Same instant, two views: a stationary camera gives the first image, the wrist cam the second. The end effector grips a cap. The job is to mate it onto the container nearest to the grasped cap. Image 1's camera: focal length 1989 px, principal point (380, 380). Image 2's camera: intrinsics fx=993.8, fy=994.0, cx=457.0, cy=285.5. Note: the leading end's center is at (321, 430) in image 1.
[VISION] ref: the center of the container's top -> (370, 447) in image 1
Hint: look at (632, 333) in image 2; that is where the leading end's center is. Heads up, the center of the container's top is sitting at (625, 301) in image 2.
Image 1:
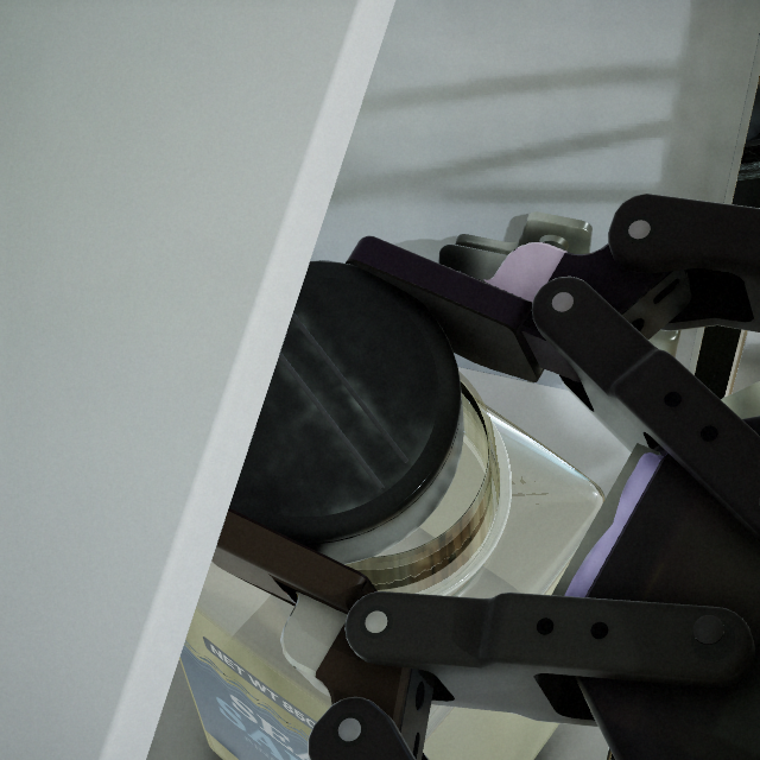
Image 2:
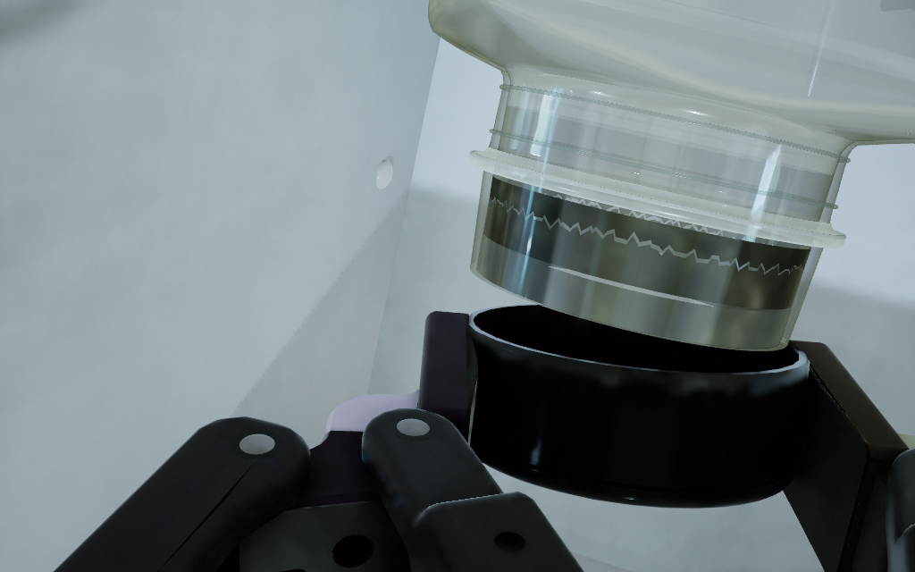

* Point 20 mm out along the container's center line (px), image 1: (365, 399)
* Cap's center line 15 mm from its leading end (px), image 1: (313, 402)
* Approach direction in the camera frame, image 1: [0.03, 0.48, 0.88]
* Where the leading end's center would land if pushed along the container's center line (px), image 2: (641, 296)
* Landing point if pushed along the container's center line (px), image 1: (323, 444)

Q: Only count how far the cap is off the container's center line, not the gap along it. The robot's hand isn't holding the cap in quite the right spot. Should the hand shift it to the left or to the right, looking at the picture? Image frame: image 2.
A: It should shift it to the left.

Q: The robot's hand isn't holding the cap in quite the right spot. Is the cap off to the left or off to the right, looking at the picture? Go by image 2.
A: It's off to the right.

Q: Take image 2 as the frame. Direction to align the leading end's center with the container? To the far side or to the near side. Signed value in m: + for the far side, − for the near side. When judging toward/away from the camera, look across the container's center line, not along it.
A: -0.0089

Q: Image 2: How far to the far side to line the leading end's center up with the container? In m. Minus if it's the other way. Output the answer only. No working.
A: -0.0089

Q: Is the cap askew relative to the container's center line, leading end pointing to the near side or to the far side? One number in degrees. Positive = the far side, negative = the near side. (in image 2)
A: 0.3

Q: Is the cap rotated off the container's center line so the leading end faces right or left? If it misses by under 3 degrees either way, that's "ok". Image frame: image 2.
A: Left

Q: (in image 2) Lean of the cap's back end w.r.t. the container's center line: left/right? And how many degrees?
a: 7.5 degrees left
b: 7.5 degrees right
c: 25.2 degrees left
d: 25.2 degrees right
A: b

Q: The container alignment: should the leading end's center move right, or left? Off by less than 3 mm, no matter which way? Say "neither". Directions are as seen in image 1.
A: Right

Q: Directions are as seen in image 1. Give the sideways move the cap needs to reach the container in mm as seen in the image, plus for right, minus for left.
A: +9.0 mm

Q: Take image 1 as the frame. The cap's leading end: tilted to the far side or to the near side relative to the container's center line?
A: Far side

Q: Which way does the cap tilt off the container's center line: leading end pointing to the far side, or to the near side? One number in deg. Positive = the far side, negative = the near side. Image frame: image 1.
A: 6.9
